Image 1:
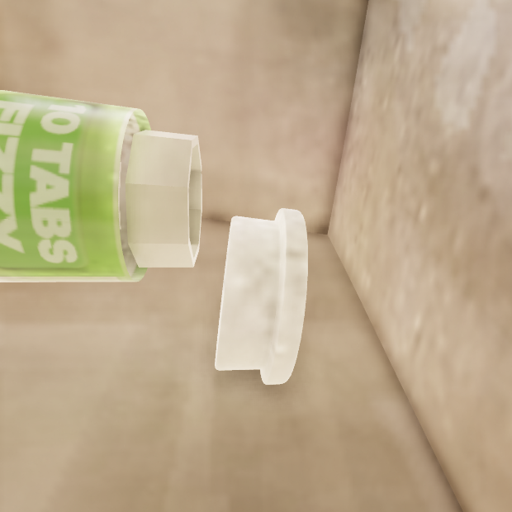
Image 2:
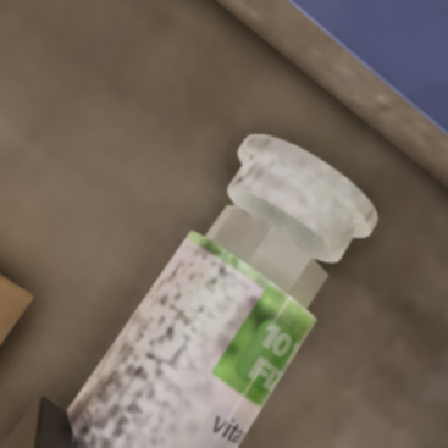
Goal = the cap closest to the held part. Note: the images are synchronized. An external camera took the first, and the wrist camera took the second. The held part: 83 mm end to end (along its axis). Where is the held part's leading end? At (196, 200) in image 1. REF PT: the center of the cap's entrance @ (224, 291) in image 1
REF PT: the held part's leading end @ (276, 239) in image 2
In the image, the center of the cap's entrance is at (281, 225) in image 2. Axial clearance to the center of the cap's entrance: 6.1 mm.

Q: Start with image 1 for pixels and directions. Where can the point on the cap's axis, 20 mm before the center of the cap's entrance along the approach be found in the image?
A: (92, 286)

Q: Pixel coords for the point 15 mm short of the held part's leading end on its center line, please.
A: (93, 195)

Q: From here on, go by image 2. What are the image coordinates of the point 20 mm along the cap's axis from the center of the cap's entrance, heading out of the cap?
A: (230, 307)

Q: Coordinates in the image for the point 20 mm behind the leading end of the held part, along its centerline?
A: (216, 328)

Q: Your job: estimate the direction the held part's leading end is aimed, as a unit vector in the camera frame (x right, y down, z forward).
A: [0.56, -0.77, 0.29]

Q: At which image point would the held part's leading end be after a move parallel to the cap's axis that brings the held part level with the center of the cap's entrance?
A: (293, 212)

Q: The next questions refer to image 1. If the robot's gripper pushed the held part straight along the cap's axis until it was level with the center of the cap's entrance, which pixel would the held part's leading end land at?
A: (233, 205)

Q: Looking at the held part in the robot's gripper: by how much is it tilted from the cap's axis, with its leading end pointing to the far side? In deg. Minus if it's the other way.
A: -2

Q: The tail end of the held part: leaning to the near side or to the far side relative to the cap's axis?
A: far side

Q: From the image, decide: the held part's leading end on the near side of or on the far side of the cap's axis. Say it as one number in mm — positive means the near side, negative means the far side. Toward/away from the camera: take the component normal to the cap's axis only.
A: +2.1

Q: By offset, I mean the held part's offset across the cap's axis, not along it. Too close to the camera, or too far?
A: Too close.

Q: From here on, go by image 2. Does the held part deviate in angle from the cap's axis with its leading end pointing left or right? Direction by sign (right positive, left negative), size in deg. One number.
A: +2

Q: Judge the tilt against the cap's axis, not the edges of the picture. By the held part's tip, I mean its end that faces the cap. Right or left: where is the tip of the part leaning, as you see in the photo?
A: right
